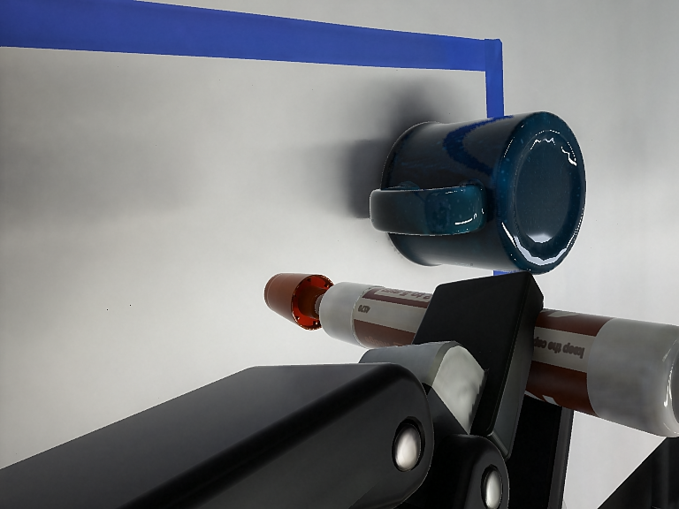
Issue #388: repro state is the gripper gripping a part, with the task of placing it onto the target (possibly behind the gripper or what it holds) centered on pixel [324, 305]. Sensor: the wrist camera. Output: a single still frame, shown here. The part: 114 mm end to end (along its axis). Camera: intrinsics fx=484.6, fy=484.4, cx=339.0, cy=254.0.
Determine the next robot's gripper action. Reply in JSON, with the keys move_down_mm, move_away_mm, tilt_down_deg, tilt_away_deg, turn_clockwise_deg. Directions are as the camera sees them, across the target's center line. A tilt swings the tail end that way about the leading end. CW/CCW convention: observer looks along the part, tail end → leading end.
{"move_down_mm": -0.1, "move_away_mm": 0.3, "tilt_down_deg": 2, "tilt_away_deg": 4, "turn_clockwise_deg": 0}
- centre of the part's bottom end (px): (343, 310)
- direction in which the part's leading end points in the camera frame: [-0.57, -0.03, 0.82]
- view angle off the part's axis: 36 degrees
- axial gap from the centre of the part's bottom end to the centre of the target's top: 10.3 mm
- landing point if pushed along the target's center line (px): (323, 305)
